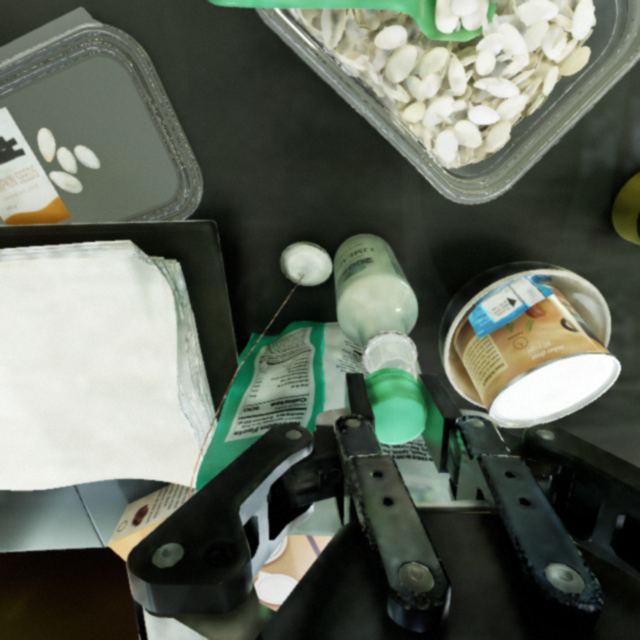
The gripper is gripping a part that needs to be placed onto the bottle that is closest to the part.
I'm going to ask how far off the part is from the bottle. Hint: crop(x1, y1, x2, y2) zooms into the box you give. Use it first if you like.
crop(340, 340, 440, 440)
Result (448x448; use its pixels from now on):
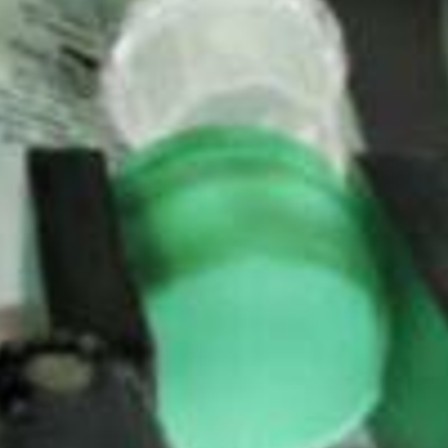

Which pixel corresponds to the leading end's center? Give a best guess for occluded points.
[218, 233]

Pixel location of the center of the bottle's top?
[245, 160]

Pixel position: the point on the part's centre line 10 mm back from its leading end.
[235, 302]

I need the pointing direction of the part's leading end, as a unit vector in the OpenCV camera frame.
[-0.01, -0.47, 0.88]

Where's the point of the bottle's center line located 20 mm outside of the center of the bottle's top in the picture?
[279, 285]

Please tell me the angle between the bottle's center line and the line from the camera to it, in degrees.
35.4

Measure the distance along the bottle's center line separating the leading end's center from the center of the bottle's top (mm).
13.6

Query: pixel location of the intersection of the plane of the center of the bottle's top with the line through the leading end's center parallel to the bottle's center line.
[198, 151]

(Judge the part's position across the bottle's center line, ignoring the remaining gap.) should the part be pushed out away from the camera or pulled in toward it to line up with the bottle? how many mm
pushed out away from the camera, 2.4 mm

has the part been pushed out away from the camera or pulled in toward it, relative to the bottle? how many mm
pulled in toward the camera, 2.4 mm

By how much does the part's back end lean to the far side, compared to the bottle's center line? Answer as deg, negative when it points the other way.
1.4
